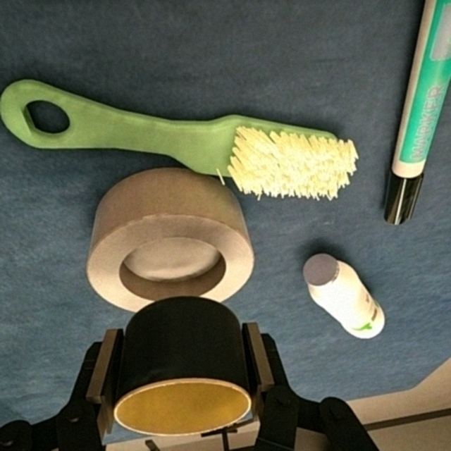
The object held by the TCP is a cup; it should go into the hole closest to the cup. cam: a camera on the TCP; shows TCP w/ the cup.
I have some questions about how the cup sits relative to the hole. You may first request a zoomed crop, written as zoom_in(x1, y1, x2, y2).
zoom_in(40, 190, 300, 450)
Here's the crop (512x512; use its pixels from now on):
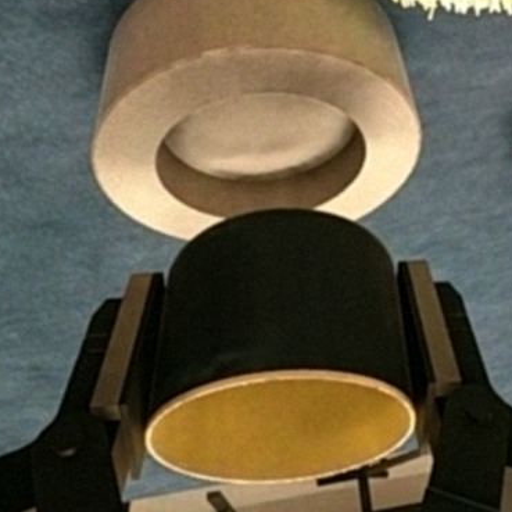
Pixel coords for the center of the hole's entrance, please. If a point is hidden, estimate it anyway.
(264, 163)
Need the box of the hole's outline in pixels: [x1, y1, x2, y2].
[154, 92, 366, 220]
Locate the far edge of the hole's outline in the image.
(268, 219)
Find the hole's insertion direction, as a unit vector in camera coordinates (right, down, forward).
[-0.15, -0.71, 0.69]
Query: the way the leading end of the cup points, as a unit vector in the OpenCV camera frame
[-0.10, -0.65, 0.75]
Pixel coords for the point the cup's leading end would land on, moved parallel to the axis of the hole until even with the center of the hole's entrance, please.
(277, 171)
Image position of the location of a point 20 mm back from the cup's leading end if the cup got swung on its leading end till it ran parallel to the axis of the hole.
(289, 341)
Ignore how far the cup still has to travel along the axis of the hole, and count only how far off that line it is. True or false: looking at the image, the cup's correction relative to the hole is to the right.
False
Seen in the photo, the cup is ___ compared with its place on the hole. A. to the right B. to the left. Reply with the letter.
A
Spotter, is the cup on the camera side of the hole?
No
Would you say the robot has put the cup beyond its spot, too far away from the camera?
Yes
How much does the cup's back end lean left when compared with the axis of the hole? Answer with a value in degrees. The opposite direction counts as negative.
4
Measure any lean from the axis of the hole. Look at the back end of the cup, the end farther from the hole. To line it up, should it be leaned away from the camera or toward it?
Away
